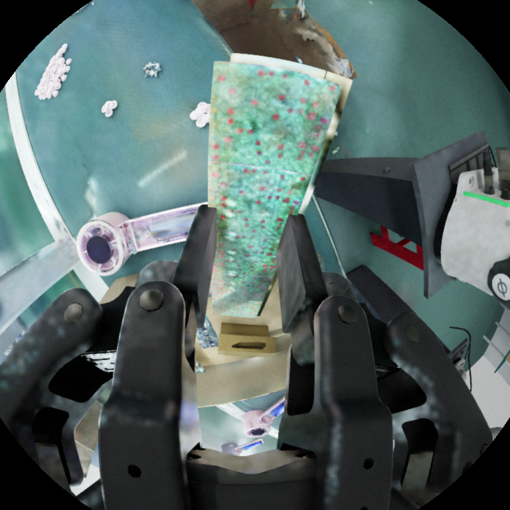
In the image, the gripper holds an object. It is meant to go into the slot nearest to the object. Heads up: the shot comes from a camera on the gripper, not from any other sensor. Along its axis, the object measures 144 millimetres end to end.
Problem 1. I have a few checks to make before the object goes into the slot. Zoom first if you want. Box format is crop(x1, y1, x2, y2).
crop(140, 160, 340, 360)
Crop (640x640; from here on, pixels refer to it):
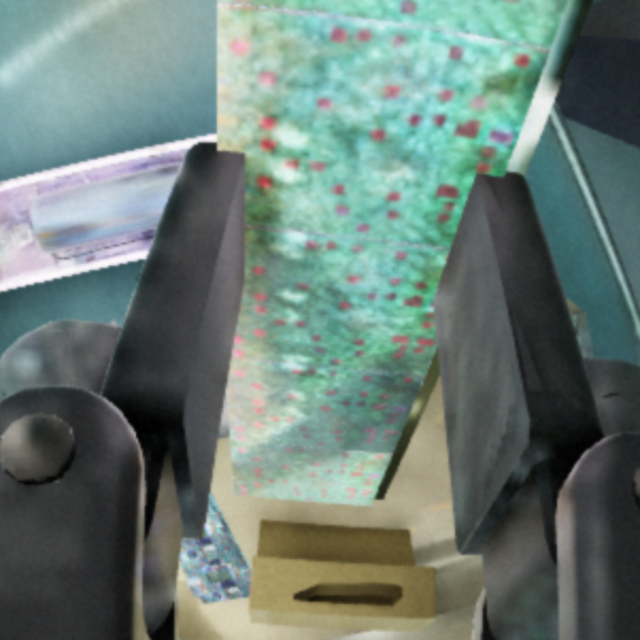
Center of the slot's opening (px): (348, 592)
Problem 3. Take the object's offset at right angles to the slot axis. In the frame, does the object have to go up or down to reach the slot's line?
It has to go down in the frame.
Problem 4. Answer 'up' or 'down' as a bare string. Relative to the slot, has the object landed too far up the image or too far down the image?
up
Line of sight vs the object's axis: 22 degrees
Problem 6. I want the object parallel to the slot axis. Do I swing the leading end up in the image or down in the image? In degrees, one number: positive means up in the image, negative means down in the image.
1
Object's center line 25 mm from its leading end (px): (318, 446)
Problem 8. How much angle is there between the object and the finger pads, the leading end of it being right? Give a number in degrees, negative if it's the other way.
0
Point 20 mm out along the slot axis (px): (355, 580)
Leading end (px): (309, 493)
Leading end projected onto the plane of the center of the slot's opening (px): (295, 578)
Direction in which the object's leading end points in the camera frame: [-0.14, 0.61, 0.78]
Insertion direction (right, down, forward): [-0.14, 0.59, 0.79]
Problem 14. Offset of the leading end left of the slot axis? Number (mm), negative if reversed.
18
